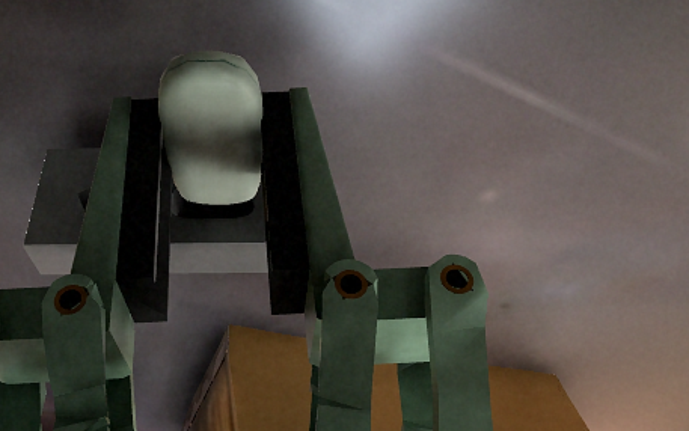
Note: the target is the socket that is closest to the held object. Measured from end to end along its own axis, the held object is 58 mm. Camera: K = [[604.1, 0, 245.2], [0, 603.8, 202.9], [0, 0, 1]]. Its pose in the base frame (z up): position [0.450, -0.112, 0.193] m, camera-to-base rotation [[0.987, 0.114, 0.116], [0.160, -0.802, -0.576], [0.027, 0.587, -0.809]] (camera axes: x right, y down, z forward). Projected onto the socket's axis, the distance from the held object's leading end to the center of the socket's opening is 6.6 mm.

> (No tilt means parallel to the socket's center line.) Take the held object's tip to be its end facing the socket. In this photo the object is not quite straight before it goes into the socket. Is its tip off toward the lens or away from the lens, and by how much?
Away from the lens, 4°
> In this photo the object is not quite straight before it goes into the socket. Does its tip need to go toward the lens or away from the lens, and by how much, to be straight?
Toward the lens, 4°
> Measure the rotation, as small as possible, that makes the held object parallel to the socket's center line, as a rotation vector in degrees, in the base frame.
[-4, -1, 1]
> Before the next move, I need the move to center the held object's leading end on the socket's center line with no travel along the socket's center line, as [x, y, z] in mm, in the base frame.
[-2.8, 0.8, -3.9]
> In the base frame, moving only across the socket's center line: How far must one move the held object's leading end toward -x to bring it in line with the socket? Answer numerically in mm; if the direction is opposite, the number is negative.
2.8
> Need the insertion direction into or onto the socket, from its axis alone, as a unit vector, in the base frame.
[0.19, -0.92, -0.33]
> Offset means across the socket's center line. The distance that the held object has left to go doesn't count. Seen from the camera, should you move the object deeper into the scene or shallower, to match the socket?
Deeper
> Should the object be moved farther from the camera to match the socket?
Yes
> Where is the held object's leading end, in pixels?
[219, 199]
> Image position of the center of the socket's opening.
[212, 200]
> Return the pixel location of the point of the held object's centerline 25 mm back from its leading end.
[214, 150]
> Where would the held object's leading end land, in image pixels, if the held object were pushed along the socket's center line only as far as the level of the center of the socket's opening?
[221, 211]
